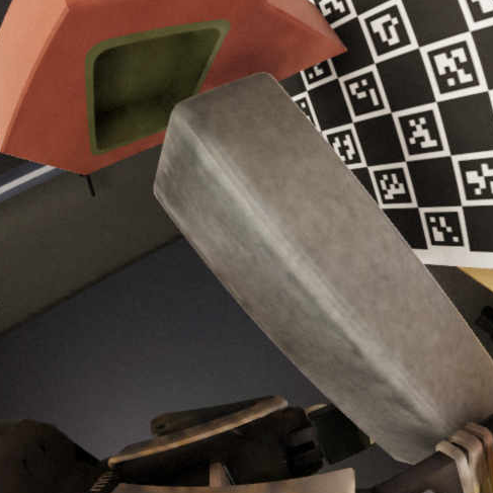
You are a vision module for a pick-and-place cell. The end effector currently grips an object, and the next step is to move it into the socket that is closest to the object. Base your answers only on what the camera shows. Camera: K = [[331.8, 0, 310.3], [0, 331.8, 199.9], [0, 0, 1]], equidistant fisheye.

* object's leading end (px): [200, 131]
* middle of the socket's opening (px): [149, 95]
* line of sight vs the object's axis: 70°
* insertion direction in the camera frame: [-0.51, -0.86, 0.00]
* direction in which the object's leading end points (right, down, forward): [-0.63, -0.78, -0.02]
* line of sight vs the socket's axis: 61°
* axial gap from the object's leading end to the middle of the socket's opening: 14.8 mm
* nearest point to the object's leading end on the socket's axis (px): [171, 141]
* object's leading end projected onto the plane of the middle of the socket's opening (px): [177, 88]
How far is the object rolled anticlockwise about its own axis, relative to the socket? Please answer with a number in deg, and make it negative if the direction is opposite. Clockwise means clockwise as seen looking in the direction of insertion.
-2
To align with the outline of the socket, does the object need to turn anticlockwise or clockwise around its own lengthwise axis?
anticlockwise
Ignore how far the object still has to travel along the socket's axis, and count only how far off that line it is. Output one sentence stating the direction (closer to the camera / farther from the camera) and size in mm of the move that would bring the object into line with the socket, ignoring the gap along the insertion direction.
Move it 4.1 mm closer to the camera.
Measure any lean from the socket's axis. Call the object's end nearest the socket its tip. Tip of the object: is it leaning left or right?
Left.
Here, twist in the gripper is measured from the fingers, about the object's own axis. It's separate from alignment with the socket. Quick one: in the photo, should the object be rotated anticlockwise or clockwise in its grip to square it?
It should be rotated anticlockwise in its grip.
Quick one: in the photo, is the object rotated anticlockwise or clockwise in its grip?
It's rotated clockwise in its grip.
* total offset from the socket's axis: 8.7 mm
